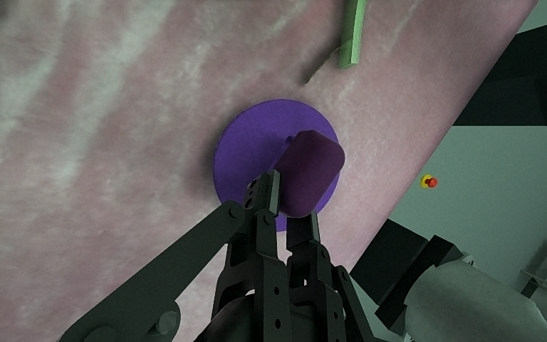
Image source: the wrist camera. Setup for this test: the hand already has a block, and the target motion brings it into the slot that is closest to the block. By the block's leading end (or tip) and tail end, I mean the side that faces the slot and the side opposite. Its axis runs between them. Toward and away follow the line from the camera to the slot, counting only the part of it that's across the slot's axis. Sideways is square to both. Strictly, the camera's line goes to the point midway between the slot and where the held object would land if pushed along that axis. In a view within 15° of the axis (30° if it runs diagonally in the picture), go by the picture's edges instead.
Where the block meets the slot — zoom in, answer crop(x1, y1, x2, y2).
crop(230, 80, 380, 230)
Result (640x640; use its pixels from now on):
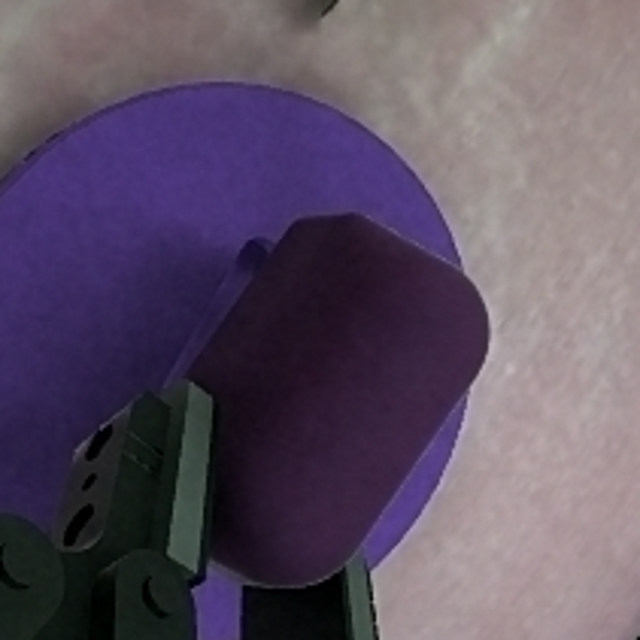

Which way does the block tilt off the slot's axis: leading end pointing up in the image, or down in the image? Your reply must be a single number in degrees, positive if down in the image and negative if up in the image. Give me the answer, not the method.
5

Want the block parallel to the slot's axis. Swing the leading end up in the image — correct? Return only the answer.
Yes

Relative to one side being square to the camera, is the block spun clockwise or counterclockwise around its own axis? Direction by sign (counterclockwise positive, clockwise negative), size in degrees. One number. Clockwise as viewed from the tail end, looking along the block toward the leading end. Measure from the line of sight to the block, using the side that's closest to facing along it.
-17

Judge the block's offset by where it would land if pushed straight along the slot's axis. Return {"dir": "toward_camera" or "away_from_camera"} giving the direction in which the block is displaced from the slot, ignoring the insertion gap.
{"dir": "toward_camera"}

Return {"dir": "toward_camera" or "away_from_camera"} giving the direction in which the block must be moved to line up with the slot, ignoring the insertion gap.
{"dir": "away_from_camera"}

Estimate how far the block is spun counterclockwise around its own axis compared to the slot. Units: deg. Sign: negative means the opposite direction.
-8

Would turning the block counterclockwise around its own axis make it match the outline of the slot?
Yes

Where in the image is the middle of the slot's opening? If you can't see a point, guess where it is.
(230, 388)

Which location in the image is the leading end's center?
(257, 385)

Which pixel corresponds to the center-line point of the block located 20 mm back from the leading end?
(310, 404)

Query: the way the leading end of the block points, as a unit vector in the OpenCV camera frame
[-0.36, -0.16, 0.92]

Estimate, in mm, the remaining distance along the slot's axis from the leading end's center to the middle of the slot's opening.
25.3 mm

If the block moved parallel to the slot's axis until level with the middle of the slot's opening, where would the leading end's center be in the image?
(212, 359)
